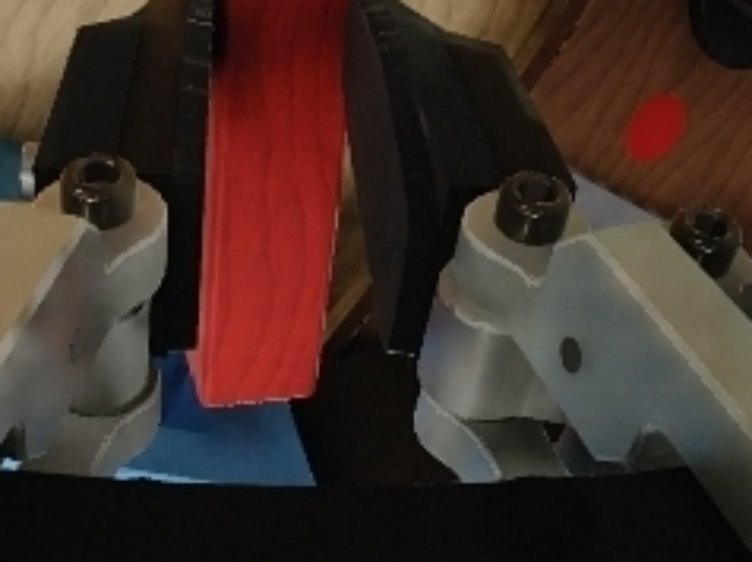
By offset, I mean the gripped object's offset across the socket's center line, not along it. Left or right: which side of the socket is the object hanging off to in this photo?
right
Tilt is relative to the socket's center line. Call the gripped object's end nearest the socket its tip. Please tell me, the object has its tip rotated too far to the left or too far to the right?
Too far to the right.
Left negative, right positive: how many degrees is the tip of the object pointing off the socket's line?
19°
